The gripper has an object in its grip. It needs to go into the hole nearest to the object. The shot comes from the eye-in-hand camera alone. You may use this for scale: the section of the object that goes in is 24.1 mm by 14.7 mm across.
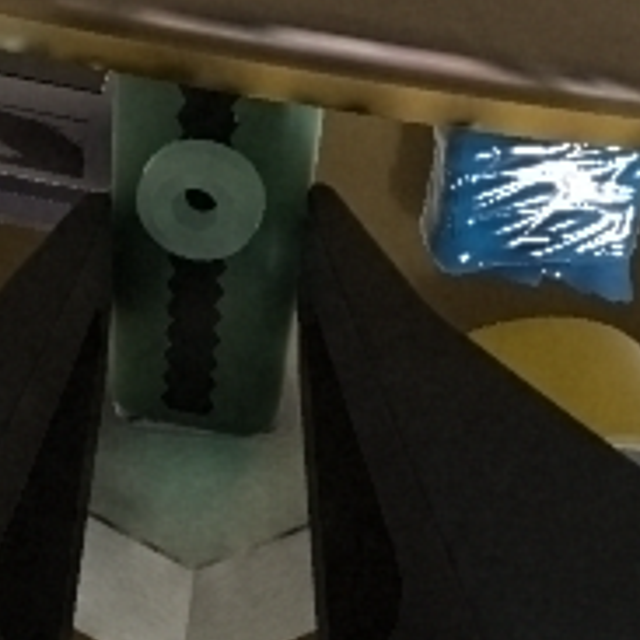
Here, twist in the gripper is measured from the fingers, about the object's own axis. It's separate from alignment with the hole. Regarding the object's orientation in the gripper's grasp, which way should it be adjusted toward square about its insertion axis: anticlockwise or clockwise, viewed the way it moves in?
Anticlockwise
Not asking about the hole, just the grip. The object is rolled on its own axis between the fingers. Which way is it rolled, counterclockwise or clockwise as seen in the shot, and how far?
Clockwise, 11.0°
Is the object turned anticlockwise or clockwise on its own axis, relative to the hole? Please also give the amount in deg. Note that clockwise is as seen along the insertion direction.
Clockwise, 11.1°
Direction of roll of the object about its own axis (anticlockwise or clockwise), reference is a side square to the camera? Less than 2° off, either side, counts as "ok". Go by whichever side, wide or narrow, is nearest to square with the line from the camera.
Clockwise
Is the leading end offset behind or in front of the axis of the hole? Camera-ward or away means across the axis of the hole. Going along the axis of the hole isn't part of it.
In front
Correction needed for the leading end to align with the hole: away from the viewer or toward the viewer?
Away
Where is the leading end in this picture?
(196, 407)
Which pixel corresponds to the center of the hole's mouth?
(200, 397)
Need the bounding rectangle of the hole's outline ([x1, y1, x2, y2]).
[114, 360, 285, 434]
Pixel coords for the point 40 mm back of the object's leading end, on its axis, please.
(215, 171)
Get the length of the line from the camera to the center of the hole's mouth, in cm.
14.1 cm
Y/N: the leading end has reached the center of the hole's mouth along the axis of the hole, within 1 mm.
Yes
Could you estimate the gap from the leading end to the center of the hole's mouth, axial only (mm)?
0.3 mm
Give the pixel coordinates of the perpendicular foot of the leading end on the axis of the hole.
(200, 395)
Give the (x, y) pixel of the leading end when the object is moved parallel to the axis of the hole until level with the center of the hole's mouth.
(196, 409)
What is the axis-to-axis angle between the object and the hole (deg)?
1.4°
